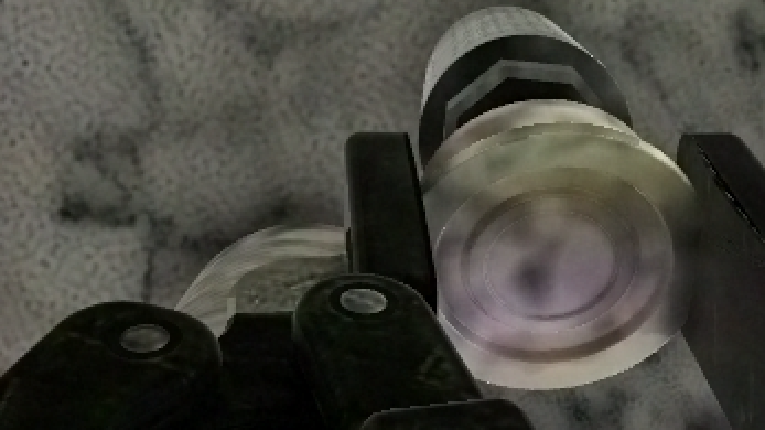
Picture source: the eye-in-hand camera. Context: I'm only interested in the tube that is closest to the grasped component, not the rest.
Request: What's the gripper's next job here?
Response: Tilt the grasped component's back end 4° left and 24° toward the top of the picture, pivoting on its leading end. Shift the grasped component 3.7 mm toward the top of the picture. Then guide it straight on.
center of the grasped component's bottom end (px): [536, 202]
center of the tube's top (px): [531, 156]
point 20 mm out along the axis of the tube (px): [541, 183]
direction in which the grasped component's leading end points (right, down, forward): [0.01, -0.51, 0.86]
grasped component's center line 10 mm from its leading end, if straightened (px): [542, 219]
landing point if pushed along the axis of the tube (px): [530, 185]
